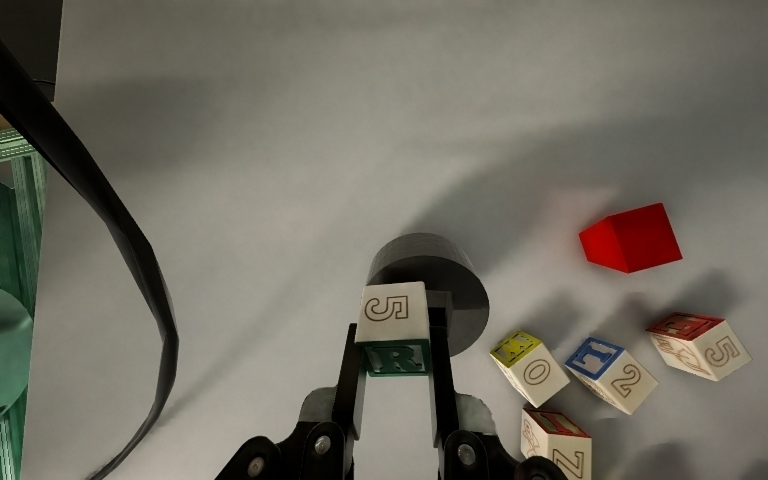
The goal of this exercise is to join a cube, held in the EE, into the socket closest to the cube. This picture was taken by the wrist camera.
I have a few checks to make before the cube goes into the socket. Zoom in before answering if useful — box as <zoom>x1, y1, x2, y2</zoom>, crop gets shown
<zoom>310, 210, 510, 410</zoom>
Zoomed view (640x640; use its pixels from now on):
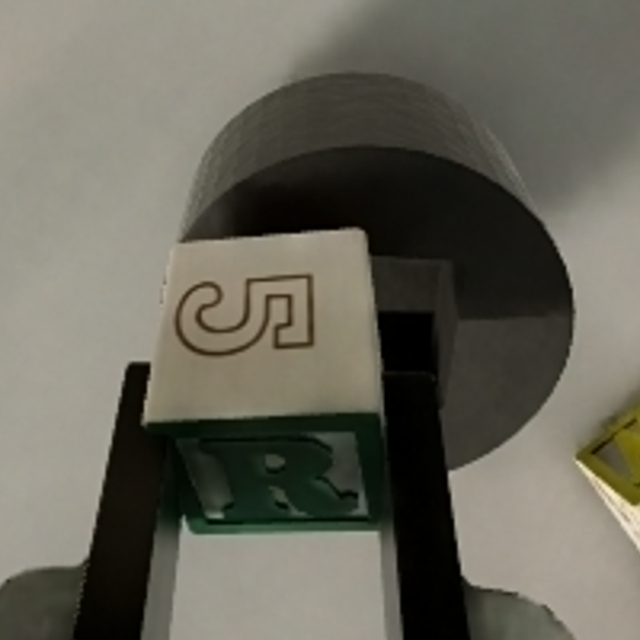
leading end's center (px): (279, 297)
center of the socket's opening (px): (362, 333)
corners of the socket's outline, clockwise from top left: (274, 250), (467, 261), (445, 411), (268, 398)
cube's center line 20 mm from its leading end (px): (276, 408)
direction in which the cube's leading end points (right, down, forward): [0.07, -0.60, 0.80]
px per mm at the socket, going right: 5.8
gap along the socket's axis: 7 mm
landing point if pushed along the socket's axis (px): (280, 273)
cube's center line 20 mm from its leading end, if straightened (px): (275, 382)

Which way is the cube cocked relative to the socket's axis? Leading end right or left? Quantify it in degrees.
1 degree right

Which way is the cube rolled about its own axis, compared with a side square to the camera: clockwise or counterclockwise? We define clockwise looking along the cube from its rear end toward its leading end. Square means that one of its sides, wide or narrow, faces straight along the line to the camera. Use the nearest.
counterclockwise

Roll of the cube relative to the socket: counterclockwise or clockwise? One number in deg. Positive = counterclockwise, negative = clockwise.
11

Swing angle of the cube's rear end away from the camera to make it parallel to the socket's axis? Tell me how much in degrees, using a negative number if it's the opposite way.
-15

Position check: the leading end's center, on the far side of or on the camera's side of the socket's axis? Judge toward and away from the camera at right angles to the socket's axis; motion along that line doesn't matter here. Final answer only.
camera's side

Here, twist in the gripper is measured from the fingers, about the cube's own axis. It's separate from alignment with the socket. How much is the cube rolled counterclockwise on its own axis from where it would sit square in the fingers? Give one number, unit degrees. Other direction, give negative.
8
